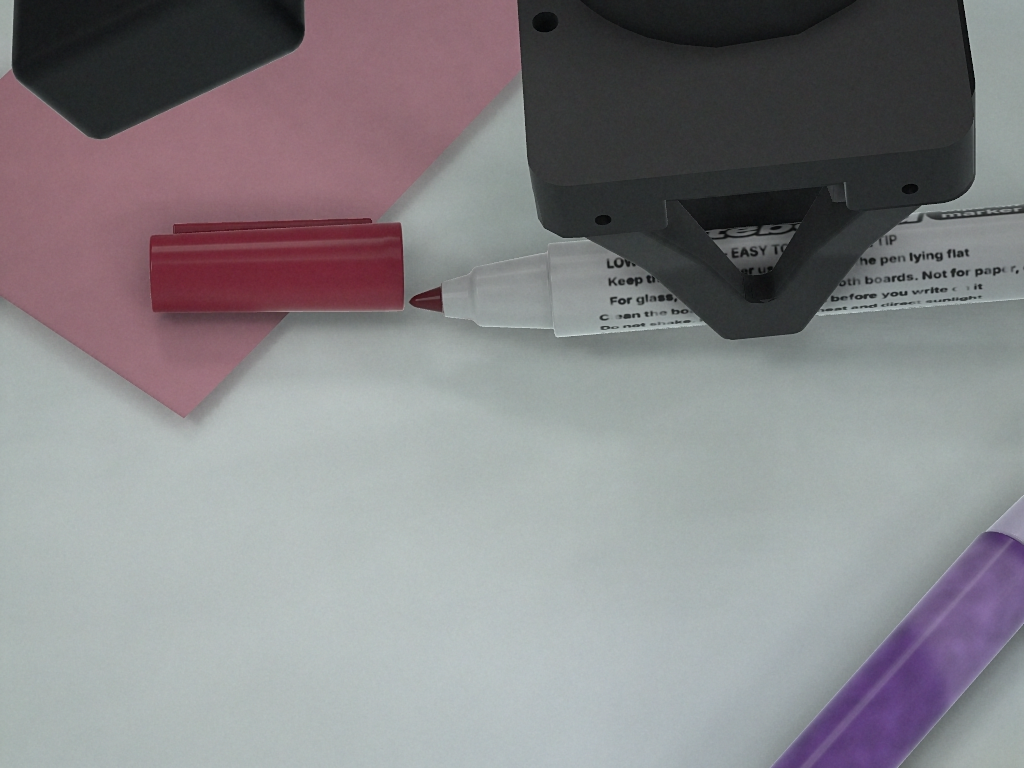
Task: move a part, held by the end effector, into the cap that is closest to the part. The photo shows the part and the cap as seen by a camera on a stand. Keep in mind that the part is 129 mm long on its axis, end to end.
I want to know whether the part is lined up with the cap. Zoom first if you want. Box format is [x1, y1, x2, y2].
[330, 160, 600, 430]
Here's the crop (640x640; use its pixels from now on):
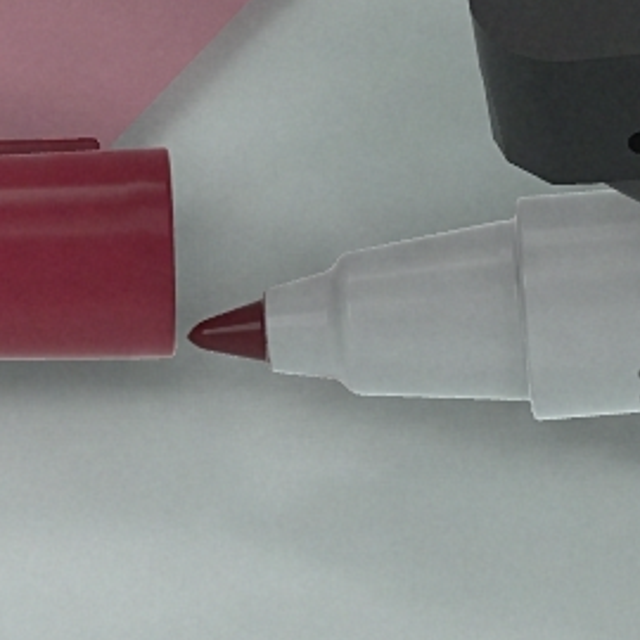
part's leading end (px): (184, 337)
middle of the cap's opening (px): (171, 252)
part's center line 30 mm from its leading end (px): (592, 303)
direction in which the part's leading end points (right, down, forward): [-1.00, 0.08, 0.04]
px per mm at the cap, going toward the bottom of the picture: 13.5
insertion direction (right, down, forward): [-1.00, 0.03, -0.05]

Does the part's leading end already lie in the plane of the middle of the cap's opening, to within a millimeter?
yes
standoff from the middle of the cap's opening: 0.6 mm
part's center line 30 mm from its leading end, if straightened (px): (592, 325)
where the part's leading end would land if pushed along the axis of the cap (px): (176, 337)
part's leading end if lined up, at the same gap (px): (180, 252)

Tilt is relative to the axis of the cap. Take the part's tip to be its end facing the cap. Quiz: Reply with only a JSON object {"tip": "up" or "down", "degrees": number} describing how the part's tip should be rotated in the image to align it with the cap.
{"tip": "up", "degrees": 3}

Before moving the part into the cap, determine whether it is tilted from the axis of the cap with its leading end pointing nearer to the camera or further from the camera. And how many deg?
further, 5 degrees

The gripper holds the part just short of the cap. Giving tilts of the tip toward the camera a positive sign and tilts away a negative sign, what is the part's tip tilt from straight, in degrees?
-5°

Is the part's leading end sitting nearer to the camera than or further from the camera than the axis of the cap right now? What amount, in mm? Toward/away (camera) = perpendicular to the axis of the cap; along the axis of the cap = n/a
Unclear from this view: probably between 19.0 mm nearer and 12.0 mm further. A closer look or another angle would help.
